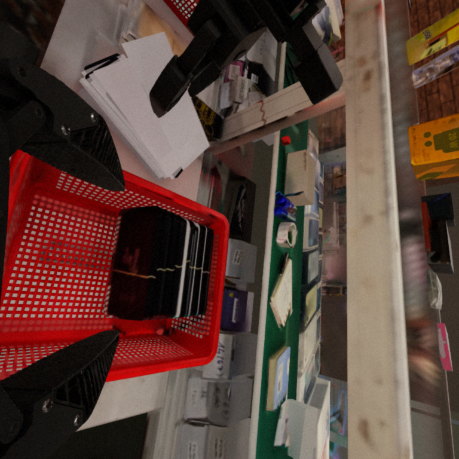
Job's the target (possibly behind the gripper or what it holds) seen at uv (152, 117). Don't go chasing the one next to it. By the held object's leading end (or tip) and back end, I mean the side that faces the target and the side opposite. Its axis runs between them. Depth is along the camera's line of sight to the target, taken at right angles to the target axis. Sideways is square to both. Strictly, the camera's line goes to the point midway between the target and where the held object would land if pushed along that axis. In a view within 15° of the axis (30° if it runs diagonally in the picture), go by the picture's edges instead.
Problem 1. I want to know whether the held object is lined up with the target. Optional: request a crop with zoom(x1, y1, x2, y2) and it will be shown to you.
zoom(30, 0, 300, 270)
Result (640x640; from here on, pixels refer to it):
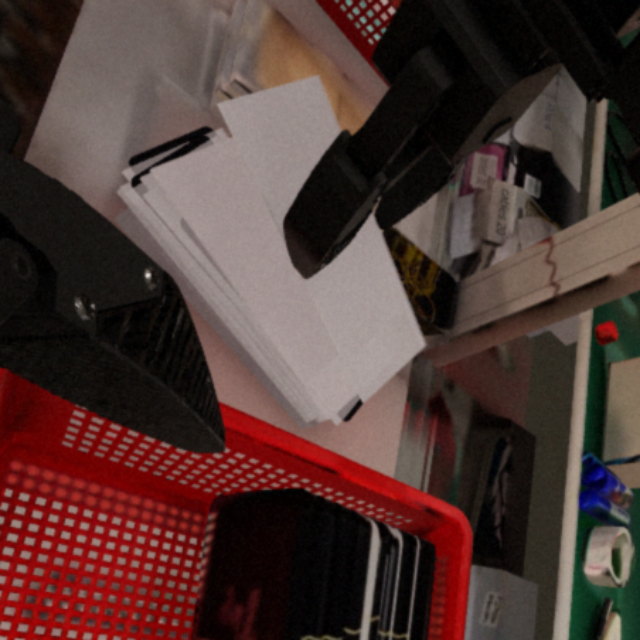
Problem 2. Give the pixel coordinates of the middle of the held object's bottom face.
(340, 248)
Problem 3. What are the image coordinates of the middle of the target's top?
(291, 279)
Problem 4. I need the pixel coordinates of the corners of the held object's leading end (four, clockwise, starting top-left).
(216, 103), (316, 75), (424, 345), (362, 403)
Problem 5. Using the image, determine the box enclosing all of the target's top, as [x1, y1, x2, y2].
[149, 129, 394, 420]
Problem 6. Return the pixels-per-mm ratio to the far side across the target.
1.1
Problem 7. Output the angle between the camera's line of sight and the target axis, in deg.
42°
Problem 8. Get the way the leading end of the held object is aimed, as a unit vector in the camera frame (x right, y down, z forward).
[-0.84, -0.03, 0.54]
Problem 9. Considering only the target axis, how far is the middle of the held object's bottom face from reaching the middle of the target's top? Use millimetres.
49 mm
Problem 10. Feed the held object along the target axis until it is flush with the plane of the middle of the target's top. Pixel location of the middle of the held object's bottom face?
(297, 276)
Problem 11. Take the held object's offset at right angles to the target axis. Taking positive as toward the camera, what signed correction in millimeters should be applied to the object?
+6 mm
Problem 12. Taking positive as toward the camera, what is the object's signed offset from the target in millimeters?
-6 mm
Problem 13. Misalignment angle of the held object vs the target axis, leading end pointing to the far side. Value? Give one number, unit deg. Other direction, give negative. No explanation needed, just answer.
-1
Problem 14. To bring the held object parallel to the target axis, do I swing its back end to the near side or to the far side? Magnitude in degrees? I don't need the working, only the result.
near side, 1°
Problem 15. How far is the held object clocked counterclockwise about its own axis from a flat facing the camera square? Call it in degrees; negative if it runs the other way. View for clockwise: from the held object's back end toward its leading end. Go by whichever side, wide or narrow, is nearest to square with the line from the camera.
8
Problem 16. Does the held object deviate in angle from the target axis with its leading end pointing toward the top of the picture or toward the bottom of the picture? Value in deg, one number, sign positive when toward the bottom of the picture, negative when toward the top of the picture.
-11
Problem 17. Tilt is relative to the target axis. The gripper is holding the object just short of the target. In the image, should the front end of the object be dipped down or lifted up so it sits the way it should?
down
